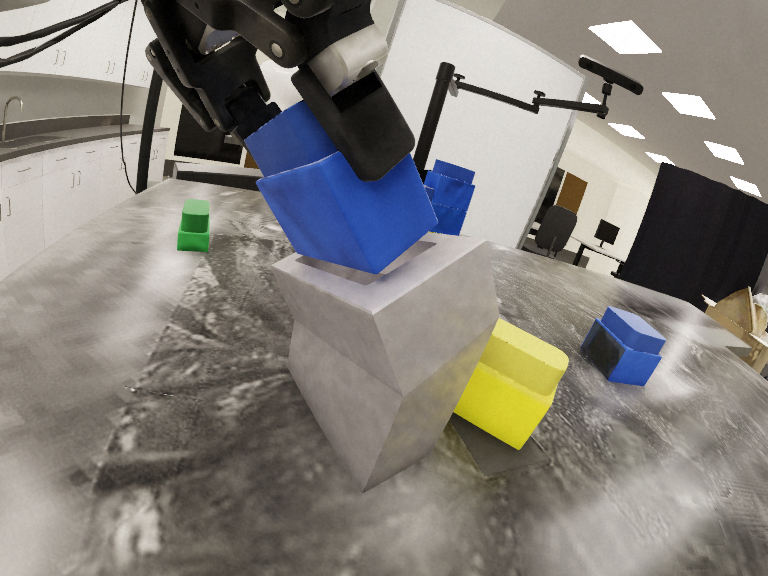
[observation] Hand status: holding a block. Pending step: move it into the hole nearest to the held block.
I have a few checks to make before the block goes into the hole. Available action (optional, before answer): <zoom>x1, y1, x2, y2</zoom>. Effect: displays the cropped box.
<zoom>240, 50, 570, 380</zoom>
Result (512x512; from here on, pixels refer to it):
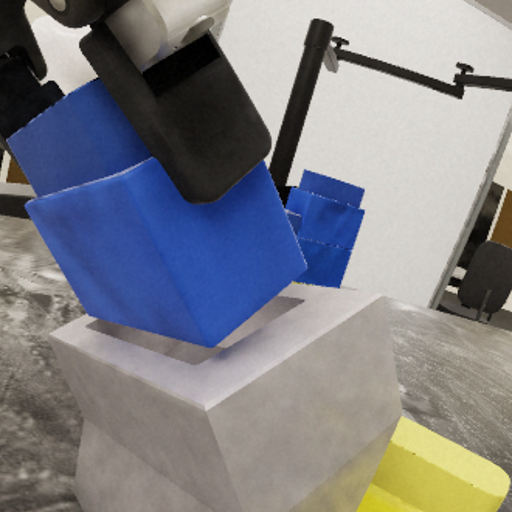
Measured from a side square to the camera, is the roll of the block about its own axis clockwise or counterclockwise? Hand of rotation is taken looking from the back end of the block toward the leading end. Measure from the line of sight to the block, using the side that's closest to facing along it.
Counterclockwise
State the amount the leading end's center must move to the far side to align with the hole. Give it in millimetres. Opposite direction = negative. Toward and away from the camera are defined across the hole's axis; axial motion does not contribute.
6
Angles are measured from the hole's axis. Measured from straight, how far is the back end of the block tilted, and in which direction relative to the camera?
5°, toward the camera
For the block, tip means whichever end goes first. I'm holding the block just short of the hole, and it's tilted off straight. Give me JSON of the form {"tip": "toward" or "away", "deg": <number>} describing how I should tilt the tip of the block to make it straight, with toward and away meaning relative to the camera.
{"tip": "toward", "deg": 5}
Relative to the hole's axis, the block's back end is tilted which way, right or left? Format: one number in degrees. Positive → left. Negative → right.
8
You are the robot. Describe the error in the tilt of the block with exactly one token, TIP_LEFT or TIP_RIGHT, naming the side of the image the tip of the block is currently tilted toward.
TIP_RIGHT
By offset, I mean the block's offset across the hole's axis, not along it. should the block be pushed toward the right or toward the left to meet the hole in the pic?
toward the left
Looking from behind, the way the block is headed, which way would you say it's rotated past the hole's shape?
Counterclockwise.
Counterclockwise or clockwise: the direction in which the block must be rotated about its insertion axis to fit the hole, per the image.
clockwise
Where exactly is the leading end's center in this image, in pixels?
(183, 294)
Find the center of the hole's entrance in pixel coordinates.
(180, 314)
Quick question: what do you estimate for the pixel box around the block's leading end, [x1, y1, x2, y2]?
[87, 259, 310, 349]
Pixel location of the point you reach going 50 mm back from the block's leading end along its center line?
(91, 116)
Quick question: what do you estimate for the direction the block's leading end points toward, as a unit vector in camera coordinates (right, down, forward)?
[0.40, 0.77, 0.49]
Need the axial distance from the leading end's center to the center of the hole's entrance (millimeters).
7 mm
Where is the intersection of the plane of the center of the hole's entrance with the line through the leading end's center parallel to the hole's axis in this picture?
(191, 317)
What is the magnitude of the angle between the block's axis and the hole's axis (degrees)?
9°
